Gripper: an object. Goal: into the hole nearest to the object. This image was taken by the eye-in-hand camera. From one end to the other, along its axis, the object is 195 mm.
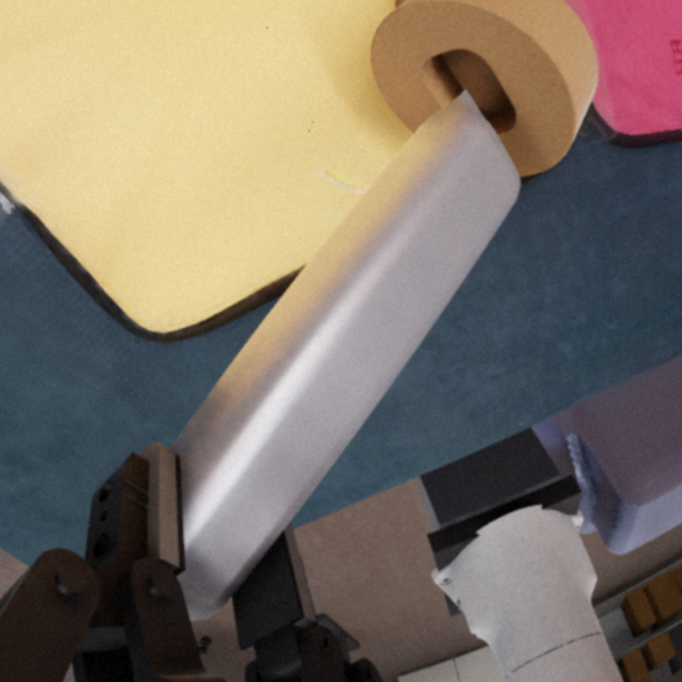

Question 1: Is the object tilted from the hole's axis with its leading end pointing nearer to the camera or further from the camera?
Nearer
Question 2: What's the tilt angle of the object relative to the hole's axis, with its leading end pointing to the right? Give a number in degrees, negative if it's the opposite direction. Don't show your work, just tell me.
2
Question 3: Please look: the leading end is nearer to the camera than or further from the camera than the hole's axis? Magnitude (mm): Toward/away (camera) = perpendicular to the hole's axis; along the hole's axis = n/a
Nearer, 6 mm
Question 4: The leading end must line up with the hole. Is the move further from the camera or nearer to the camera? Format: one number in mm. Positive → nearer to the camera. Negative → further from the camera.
-6
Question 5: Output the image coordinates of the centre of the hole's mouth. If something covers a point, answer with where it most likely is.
(468, 94)
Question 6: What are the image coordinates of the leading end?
(492, 131)
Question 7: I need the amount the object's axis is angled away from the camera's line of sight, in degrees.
46°
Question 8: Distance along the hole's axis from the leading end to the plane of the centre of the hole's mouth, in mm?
17 mm
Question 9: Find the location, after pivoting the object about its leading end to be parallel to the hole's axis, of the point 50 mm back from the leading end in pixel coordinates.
(431, 224)
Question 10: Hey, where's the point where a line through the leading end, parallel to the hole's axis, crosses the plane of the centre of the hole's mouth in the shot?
(507, 107)
